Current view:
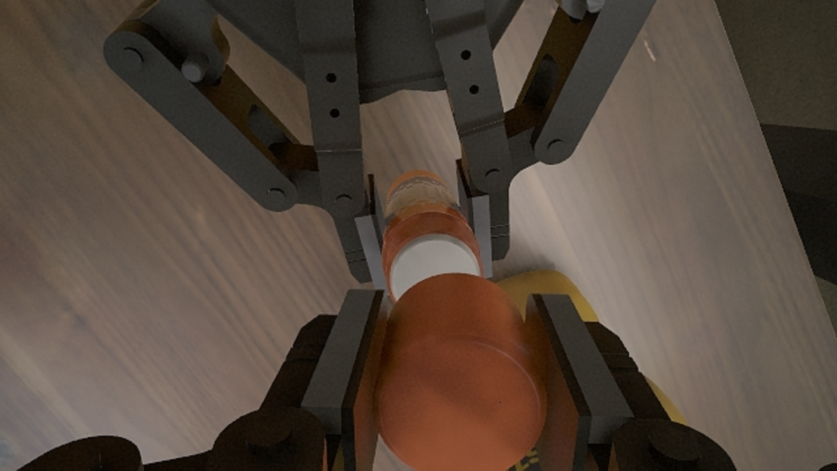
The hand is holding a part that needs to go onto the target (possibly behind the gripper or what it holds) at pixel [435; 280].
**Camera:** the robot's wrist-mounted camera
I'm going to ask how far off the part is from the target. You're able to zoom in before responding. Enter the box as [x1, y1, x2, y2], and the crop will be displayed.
[230, 130, 550, 450]
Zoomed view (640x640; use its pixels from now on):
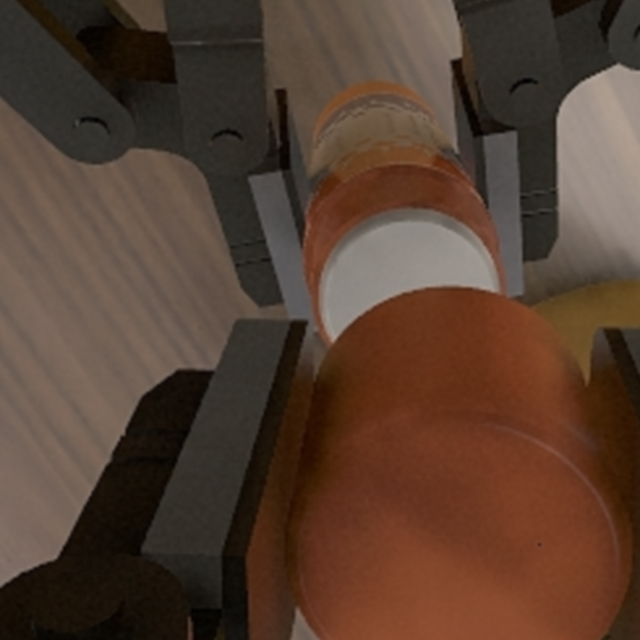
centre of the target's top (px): (409, 301)
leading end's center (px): (449, 414)
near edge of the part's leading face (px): (423, 287)
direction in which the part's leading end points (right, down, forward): [0.04, -0.29, 0.96]
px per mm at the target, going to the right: 8.0

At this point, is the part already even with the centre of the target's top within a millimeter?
no
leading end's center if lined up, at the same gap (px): (428, 401)
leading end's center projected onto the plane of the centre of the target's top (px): (426, 311)

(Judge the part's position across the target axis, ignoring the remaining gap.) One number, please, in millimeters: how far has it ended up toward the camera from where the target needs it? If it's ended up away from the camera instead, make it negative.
-2 mm

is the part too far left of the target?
no

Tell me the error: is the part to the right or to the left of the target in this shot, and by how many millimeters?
To the right, 2 millimeters

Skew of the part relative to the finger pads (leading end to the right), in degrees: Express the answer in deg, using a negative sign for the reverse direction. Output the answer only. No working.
0

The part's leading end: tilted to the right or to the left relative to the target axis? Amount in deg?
right, 4°

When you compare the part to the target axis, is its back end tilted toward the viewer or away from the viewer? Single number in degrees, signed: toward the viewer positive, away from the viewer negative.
-1

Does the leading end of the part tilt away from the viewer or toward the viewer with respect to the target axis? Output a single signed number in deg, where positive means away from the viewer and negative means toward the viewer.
-1
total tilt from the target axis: 4°
